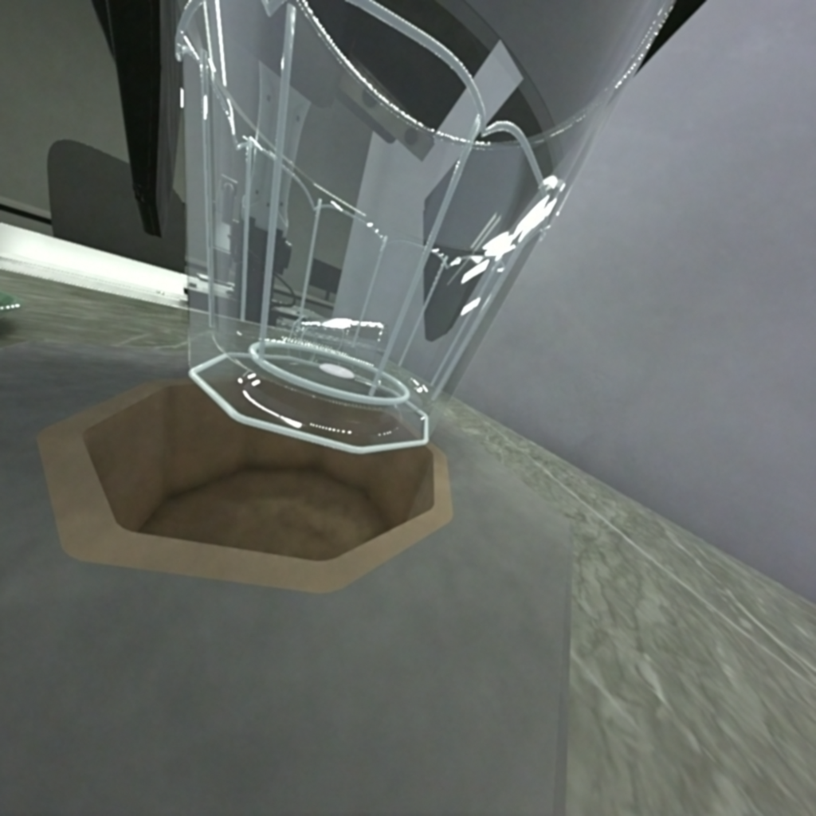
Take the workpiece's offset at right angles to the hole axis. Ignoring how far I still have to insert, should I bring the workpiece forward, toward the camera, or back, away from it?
I should bring it forward.
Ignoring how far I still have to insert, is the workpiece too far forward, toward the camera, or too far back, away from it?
It's too far back.
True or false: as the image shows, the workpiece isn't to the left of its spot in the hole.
True
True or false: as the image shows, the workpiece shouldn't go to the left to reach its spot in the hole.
False
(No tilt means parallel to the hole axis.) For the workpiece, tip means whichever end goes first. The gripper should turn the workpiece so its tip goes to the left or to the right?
So the tip goes to the right.
